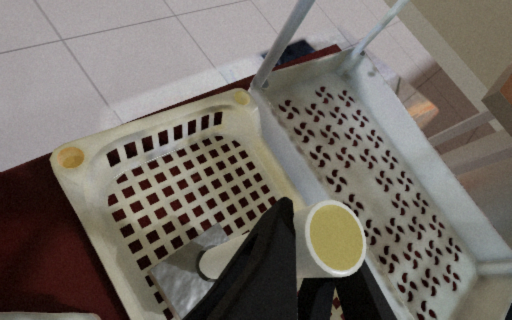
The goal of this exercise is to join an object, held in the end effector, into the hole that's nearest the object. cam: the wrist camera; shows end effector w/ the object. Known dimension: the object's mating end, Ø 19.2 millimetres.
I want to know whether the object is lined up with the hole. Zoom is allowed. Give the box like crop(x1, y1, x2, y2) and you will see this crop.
crop(170, 200, 270, 300)
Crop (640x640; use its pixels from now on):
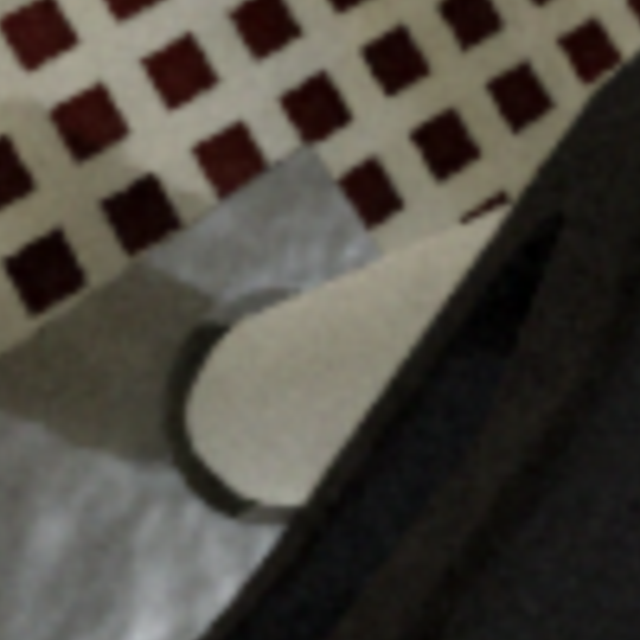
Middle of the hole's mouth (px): (275, 404)
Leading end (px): (253, 411)
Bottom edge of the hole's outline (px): (267, 527)
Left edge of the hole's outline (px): (163, 401)
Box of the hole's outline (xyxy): [162, 287, 383, 527]
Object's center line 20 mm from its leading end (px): (300, 400)
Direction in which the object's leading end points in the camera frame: [-0.38, 0.38, 0.84]
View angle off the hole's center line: 14°
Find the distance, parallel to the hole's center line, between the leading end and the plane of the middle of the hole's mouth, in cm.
Can't tell exactly from nearly end-on: probably 0.00 to 2.00 cm. A side view would help.
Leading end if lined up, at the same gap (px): (282, 402)
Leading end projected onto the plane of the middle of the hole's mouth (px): (247, 412)
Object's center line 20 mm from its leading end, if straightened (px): (300, 399)
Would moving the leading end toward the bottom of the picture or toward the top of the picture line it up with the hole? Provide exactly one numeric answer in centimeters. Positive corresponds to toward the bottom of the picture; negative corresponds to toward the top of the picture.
-0.10
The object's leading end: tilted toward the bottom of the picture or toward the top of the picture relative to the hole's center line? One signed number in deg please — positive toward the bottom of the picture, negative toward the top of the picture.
0
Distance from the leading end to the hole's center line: 0.33 cm
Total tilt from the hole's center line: 0°
